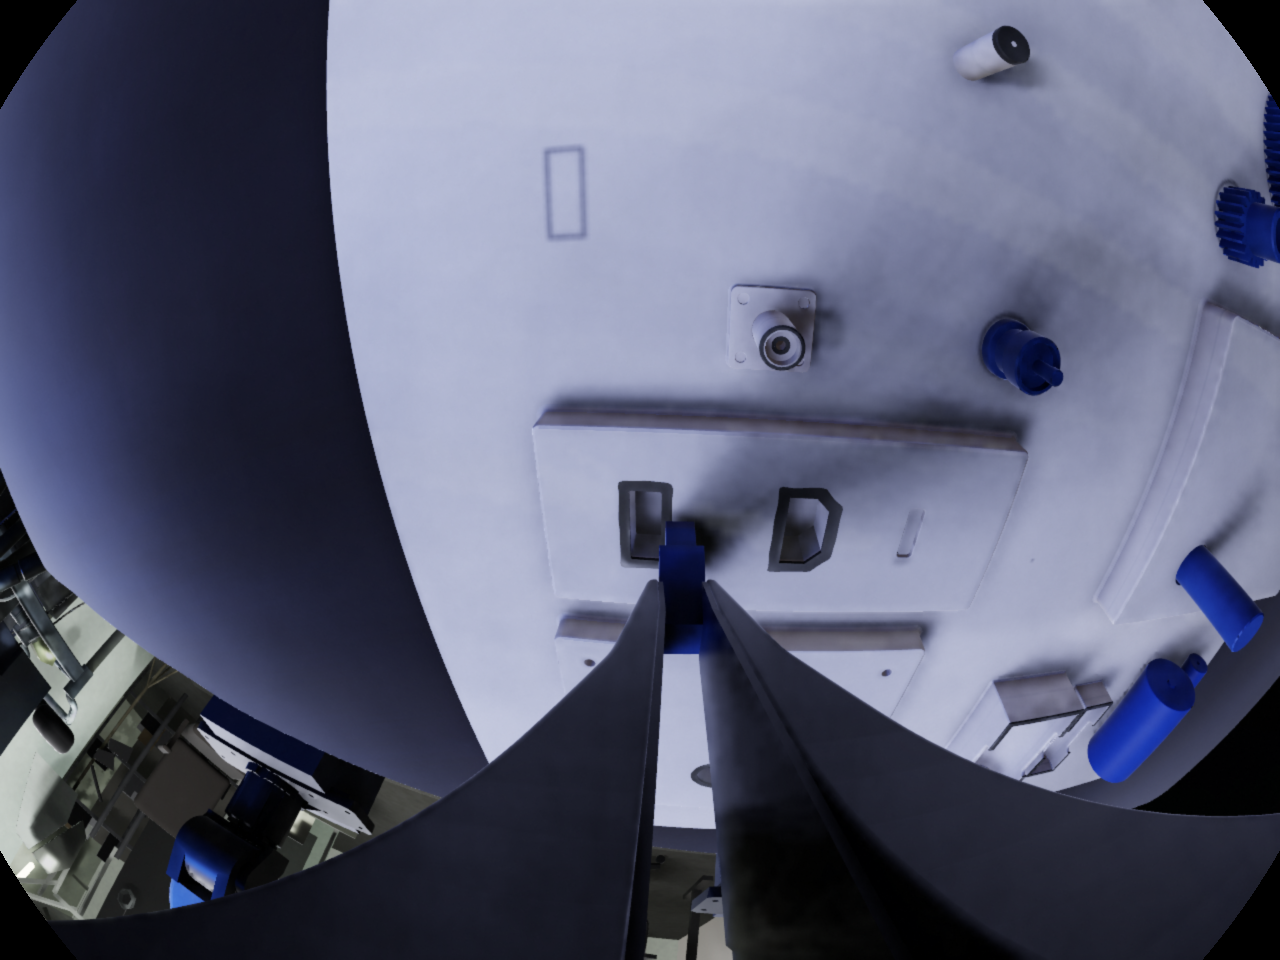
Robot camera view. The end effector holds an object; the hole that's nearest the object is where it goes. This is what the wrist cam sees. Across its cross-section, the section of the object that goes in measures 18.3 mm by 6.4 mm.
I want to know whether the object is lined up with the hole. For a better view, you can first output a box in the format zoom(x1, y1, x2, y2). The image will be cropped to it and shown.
zoom(560, 410, 820, 670)
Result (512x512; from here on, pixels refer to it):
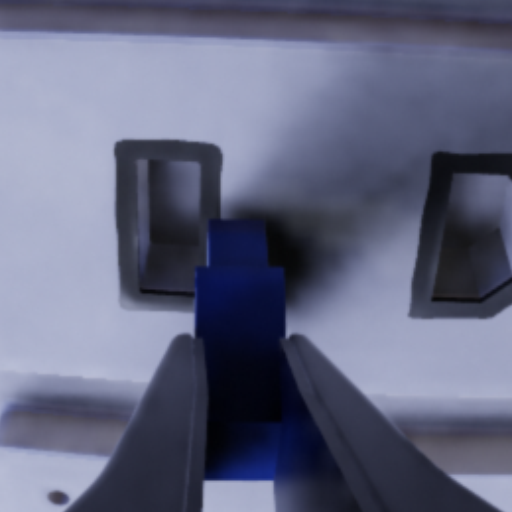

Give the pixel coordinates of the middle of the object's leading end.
[233, 279]

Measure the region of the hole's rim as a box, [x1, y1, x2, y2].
[135, 158, 201, 297]

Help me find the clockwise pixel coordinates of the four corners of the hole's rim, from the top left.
[135, 158], [201, 161], [198, 297], [137, 293]

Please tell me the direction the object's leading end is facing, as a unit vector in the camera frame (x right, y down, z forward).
[0.03, -0.56, 0.83]

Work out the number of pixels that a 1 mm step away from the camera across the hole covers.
6.9

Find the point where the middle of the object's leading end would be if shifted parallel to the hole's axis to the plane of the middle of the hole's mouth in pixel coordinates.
[234, 273]

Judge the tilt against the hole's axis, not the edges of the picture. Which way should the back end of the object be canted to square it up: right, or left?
It should be canted left.

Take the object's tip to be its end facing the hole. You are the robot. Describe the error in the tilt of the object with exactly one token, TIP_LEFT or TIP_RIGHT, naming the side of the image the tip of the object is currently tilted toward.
TIP_LEFT

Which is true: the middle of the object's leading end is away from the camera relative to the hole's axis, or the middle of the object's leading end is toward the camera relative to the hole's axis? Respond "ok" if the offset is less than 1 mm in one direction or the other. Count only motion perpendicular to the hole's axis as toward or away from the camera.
away

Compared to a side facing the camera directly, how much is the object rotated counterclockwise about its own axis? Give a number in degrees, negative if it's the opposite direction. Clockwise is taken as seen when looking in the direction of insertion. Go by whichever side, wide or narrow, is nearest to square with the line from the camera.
-4

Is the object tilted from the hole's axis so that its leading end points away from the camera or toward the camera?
toward
